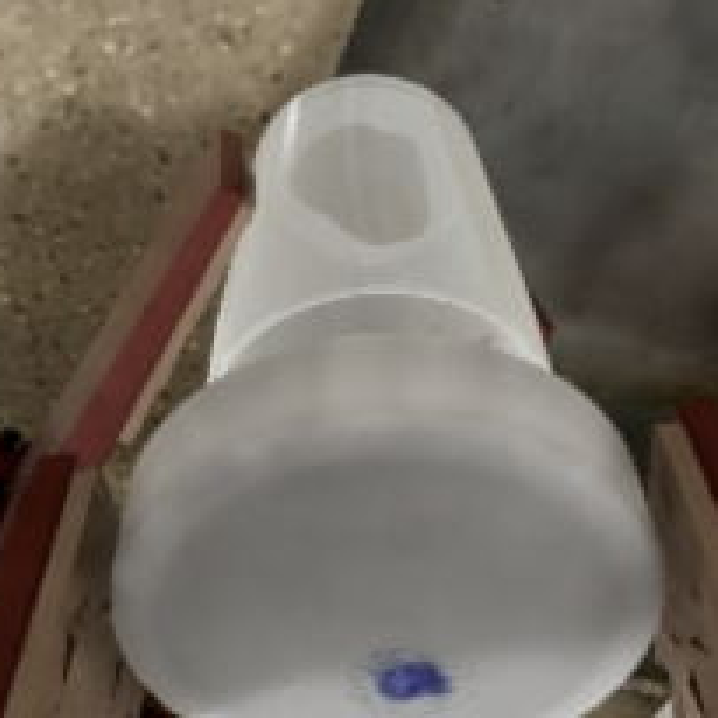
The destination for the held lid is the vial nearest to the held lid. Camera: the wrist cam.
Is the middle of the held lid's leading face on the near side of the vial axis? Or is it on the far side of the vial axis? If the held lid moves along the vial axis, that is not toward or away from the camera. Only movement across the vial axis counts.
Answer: near side

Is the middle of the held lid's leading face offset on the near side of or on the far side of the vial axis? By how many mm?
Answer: near side, 12 mm

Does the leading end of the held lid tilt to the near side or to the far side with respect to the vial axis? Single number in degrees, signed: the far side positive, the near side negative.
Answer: 1

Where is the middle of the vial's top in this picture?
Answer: [381, 429]

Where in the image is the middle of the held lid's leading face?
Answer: [382, 526]

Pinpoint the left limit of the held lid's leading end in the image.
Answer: [129, 538]

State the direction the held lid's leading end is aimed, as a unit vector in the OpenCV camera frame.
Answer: [-0.01, -0.48, 0.88]

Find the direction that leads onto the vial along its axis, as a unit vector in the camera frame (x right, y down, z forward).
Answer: [-0.01, -0.50, 0.87]

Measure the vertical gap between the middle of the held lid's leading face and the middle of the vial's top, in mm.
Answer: 21 mm

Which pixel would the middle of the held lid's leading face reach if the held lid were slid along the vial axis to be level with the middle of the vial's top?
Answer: [373, 351]
